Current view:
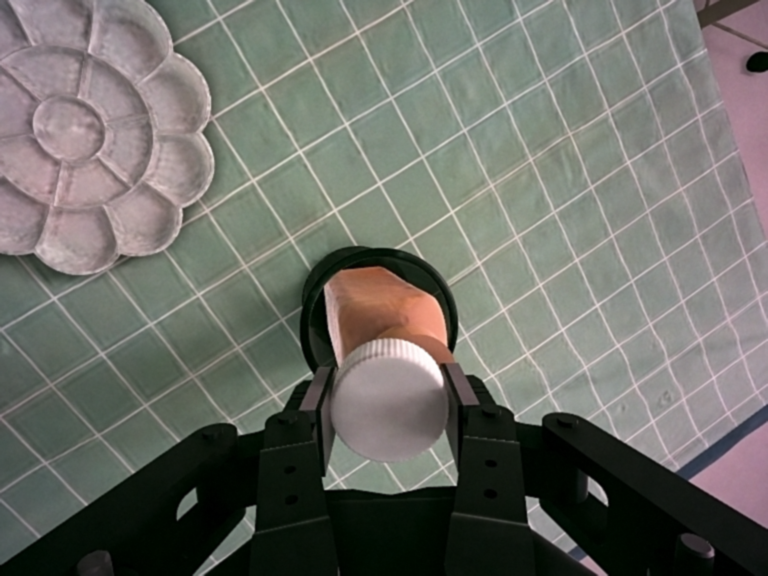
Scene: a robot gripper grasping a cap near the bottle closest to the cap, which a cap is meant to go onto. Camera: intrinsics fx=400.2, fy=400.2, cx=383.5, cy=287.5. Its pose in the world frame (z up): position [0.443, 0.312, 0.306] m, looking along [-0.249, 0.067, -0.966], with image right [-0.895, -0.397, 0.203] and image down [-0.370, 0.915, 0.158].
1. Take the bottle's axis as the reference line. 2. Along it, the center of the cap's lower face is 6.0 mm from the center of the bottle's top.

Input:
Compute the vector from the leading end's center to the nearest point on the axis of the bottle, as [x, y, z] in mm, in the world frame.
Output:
[-10.0, -6.5, 0.0]
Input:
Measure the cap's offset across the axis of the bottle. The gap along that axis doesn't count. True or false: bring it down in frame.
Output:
False
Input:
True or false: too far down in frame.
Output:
True
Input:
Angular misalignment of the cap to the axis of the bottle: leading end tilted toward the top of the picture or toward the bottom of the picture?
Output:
up
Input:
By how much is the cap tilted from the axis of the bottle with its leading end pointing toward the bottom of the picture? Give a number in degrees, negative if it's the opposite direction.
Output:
-2.1
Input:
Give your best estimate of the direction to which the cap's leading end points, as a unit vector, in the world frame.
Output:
[-0.17, -0.12, -0.98]
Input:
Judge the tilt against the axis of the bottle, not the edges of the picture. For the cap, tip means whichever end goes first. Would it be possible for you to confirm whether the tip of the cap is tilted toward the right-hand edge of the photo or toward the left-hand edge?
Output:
It is tilted toward the right-hand edge.
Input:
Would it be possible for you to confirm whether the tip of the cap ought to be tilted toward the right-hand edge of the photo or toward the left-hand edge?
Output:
It ought to be tilted toward the left-hand edge.
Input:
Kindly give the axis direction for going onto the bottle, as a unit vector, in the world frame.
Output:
[0.00, 0.00, -1.00]
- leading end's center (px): [388, 390]
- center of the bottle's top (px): [414, 377]
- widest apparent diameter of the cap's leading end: 110 px
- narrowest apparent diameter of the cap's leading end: 102 px
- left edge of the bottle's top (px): [371, 380]
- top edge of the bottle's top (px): [415, 333]
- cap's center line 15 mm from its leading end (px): [389, 410]
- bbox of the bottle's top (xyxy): [371, 334, 456, 418]
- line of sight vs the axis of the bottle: 27.0°
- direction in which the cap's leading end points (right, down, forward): [0.00, -0.20, 0.98]
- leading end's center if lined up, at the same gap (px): [419, 383]
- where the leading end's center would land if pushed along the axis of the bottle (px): [385, 383]
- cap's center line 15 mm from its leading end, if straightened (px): [398, 408]
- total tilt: 12.1°
